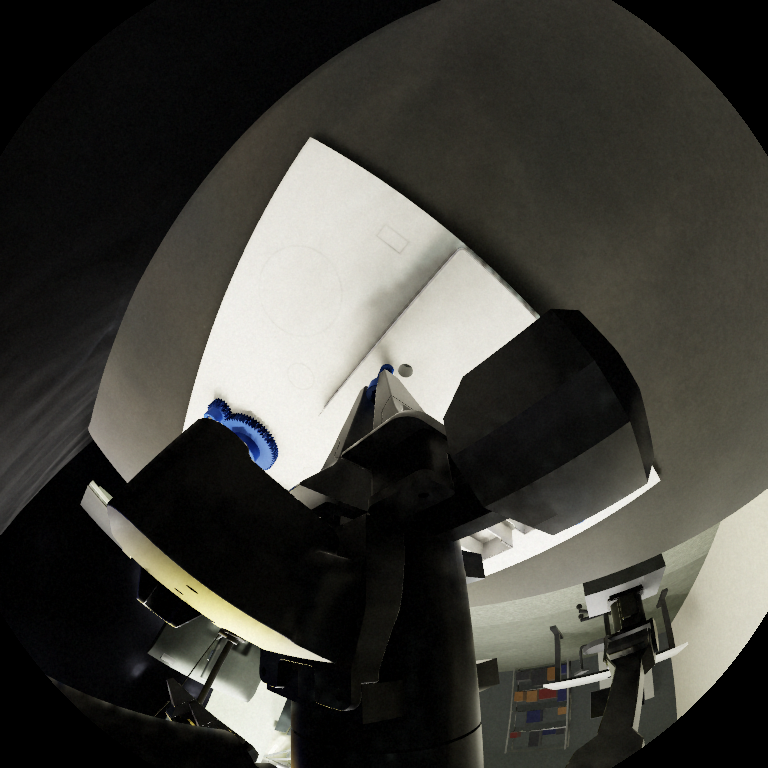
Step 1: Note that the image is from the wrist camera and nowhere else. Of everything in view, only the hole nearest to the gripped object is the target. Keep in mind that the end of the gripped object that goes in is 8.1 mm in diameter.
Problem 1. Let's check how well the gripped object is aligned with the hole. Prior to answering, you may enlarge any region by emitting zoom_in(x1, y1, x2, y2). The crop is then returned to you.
zoom_in(350, 310, 450, 410)
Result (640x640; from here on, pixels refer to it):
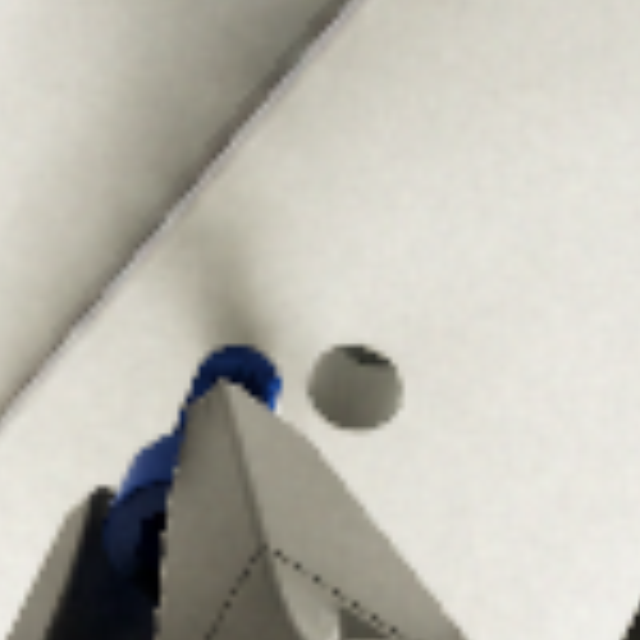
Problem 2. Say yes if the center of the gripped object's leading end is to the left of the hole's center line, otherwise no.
Yes
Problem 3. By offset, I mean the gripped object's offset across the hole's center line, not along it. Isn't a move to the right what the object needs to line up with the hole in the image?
Yes
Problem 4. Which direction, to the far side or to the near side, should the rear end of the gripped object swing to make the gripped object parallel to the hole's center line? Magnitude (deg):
Can't tell exactly from this view: somewhere between 19° to the near side and 18° to the far side. I'd look again from closer, or from another side.
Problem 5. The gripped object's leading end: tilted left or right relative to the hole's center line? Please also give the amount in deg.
Unclear from this view: probably between 21° left and 16° right. I'd look again from closer, or from another side.
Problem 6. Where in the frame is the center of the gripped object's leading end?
(239, 381)
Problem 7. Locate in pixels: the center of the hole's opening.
(354, 388)
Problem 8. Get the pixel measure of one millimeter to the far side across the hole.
9.5
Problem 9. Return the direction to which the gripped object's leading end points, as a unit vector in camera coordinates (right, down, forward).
[0.18, -0.51, 0.84]
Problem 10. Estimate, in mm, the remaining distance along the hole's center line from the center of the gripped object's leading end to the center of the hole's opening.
2 mm
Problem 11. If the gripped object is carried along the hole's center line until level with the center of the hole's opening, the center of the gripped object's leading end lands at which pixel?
(243, 372)
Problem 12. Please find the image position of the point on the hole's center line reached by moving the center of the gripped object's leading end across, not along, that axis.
(351, 398)
